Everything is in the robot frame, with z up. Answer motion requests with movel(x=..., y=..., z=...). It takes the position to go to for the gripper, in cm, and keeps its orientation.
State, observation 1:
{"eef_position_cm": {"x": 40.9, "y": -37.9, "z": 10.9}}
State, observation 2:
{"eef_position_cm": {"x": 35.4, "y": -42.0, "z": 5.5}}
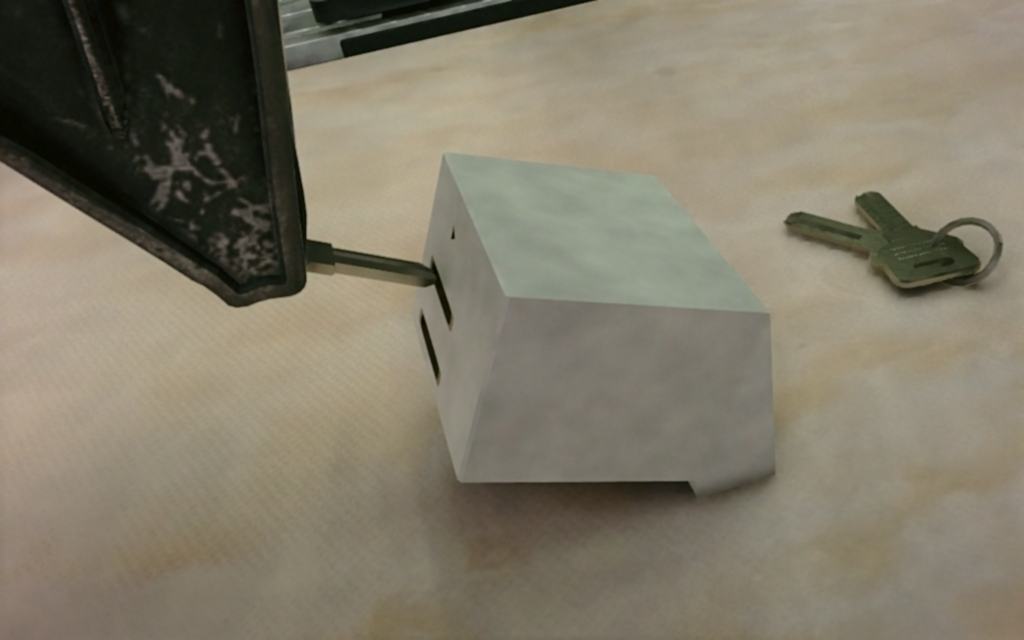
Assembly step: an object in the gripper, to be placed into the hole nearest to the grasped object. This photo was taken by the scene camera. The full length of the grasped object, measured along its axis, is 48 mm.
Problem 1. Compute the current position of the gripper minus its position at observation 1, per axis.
{"x": -5.5, "y": -4.1, "z": -5.4}

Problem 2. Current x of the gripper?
35.4
